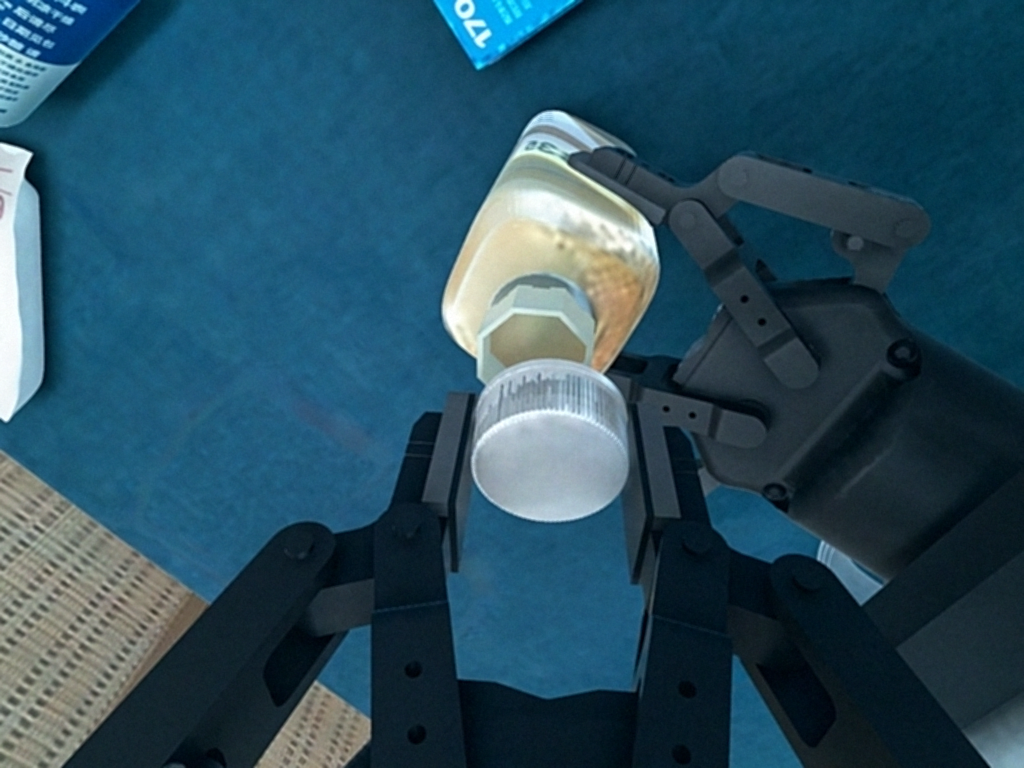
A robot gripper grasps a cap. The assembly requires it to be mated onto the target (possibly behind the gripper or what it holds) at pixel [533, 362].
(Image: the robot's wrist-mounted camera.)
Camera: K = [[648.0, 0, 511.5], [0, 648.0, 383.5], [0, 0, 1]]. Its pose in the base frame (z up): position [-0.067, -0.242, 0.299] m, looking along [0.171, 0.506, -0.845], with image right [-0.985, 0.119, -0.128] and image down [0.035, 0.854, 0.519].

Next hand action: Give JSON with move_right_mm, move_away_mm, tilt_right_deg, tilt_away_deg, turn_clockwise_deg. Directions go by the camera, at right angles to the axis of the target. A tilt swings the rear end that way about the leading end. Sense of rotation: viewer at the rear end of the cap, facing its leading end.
{"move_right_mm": -6.7, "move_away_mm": -8.1, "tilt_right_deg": -4, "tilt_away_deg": -6, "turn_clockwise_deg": 0}
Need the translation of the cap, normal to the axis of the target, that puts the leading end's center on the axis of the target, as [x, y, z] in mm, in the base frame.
[4.6, -9.5, 0.0]
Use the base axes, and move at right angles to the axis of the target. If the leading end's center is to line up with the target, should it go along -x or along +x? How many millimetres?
+x, 5 mm
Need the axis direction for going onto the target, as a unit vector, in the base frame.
[0.00, 0.00, -1.00]
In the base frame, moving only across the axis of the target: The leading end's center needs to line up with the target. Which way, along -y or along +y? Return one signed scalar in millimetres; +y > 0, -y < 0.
-9
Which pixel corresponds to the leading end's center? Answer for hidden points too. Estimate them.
(550, 419)
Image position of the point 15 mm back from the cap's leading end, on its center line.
(549, 463)
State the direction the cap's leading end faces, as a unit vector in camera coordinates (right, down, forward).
[0.07, -0.62, 0.78]
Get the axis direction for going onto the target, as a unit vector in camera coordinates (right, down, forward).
[0.13, -0.52, 0.85]
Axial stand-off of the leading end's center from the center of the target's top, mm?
12 mm
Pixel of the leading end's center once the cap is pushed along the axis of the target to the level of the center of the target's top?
(554, 393)
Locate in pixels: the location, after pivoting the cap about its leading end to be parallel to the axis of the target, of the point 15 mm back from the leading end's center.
(545, 457)
